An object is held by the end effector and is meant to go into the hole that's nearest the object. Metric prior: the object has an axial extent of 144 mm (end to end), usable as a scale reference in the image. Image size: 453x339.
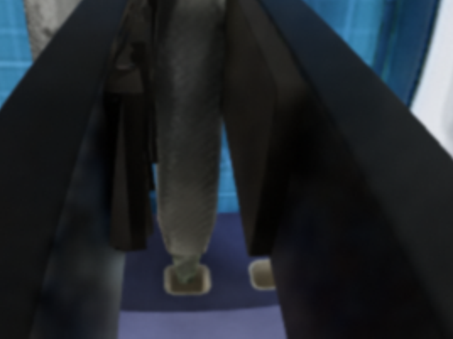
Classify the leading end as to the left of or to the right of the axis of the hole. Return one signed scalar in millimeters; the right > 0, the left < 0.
0

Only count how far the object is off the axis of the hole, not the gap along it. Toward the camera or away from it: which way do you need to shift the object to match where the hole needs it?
Away

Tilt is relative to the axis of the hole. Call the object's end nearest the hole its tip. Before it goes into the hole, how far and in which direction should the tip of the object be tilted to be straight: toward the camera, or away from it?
7° away from the camera

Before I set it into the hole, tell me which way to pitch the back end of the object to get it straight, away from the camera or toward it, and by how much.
Toward the camera by 7°

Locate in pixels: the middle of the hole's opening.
x=187, y=279

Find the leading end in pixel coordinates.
x=186, y=282

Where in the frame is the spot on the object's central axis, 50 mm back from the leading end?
x=187, y=141

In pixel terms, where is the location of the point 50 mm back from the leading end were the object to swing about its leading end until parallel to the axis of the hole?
x=186, y=159

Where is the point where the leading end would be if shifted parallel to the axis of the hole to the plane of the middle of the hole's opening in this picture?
x=186, y=291
